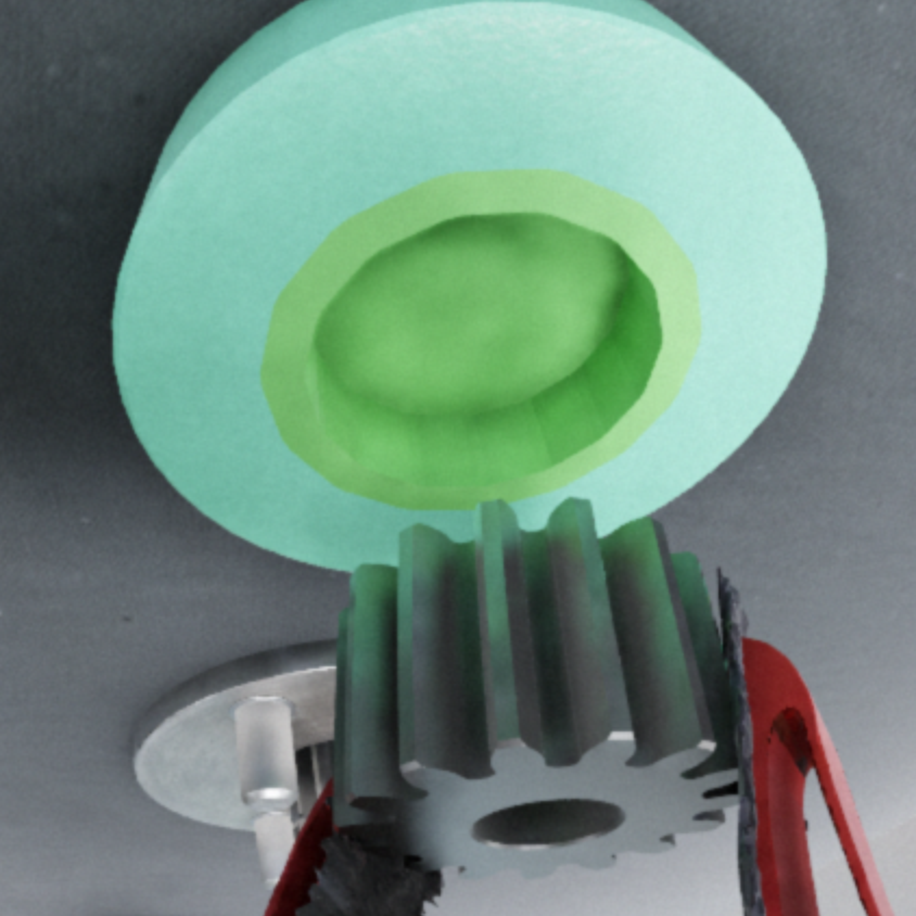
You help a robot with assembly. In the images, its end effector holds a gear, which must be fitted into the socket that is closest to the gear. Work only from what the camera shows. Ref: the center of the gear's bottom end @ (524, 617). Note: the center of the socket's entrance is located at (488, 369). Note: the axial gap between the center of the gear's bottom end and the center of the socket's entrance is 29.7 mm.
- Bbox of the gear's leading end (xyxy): [342, 494, 702, 702]
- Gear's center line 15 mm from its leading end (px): (537, 735)
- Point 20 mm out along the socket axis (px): (521, 487)
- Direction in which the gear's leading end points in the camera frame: [-0.14, -0.80, 0.59]
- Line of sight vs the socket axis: 43°
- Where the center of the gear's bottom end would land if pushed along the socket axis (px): (478, 433)
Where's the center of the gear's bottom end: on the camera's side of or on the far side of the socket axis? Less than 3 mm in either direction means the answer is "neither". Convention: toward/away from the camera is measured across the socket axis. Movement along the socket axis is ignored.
Far side
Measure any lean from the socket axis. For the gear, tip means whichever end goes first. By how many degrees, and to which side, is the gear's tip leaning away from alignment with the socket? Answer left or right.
7 degrees, right
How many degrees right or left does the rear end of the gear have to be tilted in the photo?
7° right.
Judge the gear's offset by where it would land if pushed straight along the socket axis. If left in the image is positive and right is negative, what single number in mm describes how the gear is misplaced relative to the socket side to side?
+3.4 mm
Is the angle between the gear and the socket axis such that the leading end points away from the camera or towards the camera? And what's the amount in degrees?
5° away
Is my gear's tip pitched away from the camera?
Yes.
